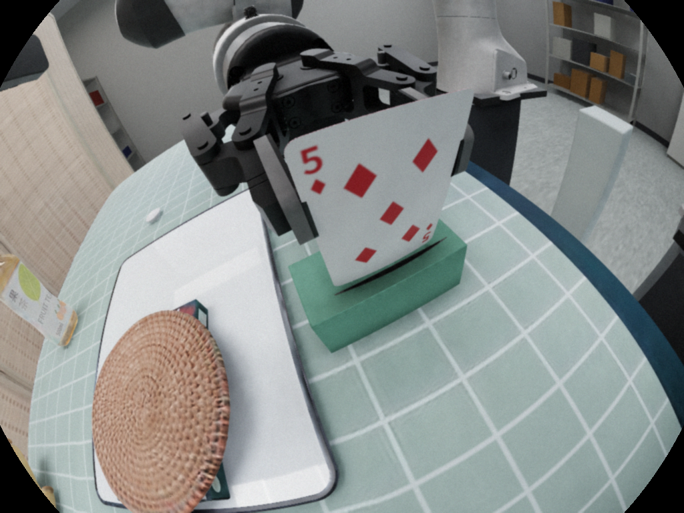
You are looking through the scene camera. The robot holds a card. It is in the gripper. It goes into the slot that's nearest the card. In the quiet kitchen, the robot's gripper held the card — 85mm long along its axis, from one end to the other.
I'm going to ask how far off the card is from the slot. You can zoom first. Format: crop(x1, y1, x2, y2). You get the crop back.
crop(230, 30, 590, 390)
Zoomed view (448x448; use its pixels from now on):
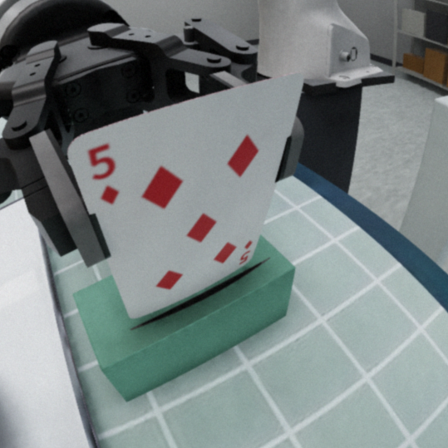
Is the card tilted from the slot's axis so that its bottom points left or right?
Left
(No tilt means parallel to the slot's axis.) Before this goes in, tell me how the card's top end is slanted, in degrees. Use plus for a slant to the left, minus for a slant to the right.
-7°
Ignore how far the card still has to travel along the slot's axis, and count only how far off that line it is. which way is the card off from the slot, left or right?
left
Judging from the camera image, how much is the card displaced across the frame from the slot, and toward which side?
4 mm toward the left
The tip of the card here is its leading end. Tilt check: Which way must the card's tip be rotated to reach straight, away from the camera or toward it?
The tip must be rotated 14° toward the camera.
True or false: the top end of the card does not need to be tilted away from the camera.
False
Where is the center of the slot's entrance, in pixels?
(206, 294)
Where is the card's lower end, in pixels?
(195, 290)
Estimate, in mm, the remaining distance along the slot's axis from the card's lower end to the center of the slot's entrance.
2 mm
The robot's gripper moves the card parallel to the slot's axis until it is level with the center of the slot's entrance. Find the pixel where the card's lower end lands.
(195, 294)
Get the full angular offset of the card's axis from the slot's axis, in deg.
15°
